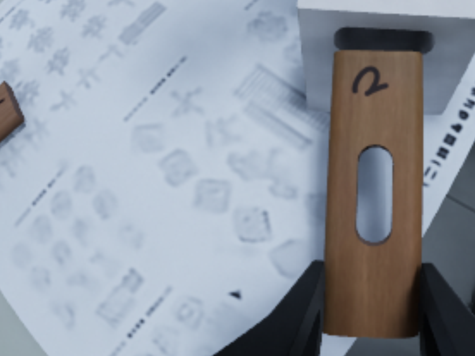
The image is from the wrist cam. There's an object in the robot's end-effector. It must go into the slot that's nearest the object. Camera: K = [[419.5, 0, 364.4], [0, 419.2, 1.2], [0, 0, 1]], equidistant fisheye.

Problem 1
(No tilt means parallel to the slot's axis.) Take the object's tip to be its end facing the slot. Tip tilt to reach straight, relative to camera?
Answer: 15° away from the camera.

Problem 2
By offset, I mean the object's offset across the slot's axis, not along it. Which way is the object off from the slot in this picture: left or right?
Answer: left
